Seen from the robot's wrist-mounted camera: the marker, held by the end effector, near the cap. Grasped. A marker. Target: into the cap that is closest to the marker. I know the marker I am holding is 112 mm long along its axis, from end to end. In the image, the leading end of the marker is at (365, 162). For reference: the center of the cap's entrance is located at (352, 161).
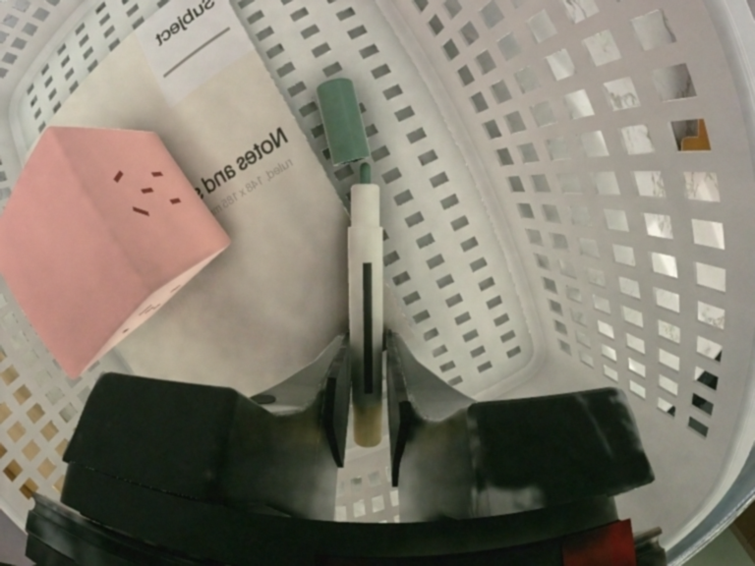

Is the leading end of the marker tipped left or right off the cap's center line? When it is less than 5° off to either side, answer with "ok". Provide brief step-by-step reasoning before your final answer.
Leading end at (365, 162)
50 mm back along its center line: (365, 301)
If it were straight, that would be at (395, 294)
The difference has a component of 30.2 px left
At about 2.69 px/mm, that's 30.2 / 2.69 = 11.2 mm
Its back end leans asin(11.2 / 50) = 13° that way, so its leading end points right
Answer: right

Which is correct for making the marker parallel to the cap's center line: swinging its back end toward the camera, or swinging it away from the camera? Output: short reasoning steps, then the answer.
If it were straight, the marker would be seen about 86° from end-on
It's seen about 81° from end-on
Its back end leans 86 - 81 = 5° toward the camera, so its leading end points away from the camera
Answer: away

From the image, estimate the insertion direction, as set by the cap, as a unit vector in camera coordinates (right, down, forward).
[-0.22, -0.94, -0.27]

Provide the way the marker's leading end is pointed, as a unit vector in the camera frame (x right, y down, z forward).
[0.00, -0.98, -0.19]

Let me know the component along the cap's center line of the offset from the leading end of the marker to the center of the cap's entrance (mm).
1.6

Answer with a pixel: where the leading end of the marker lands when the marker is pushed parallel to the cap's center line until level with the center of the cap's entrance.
(364, 158)

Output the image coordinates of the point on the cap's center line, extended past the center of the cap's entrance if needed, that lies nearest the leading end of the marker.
(353, 165)

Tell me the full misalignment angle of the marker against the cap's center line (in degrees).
14
